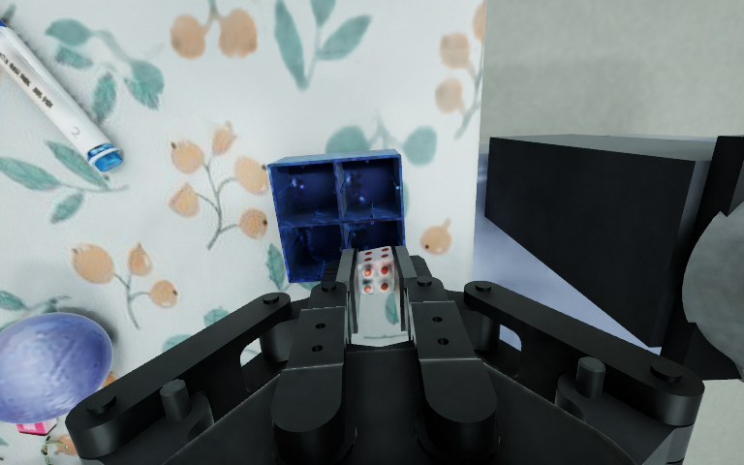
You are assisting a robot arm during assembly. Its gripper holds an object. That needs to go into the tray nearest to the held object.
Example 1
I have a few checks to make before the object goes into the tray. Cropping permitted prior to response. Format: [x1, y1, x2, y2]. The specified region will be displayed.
[330, 210, 440, 320]
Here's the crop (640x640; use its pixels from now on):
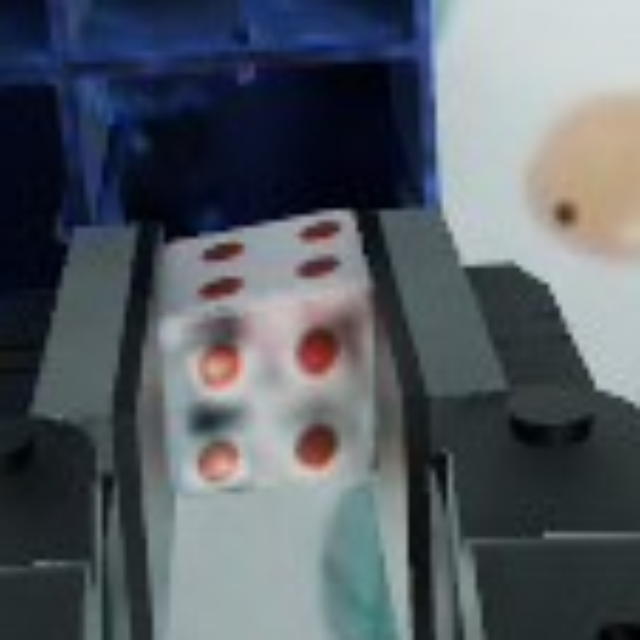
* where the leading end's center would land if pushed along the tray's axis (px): (261, 253)
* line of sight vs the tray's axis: 21°
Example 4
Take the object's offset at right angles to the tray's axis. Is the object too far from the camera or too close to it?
Too far from the camera, by 2 mm.
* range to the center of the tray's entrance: 17.2 cm
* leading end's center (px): (264, 307)
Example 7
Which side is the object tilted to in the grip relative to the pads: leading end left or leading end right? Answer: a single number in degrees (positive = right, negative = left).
0
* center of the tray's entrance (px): (256, 229)
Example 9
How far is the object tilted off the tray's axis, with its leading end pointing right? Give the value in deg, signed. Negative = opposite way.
0
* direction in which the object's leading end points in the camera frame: [-0.02, -0.32, 0.95]
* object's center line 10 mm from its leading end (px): (268, 359)
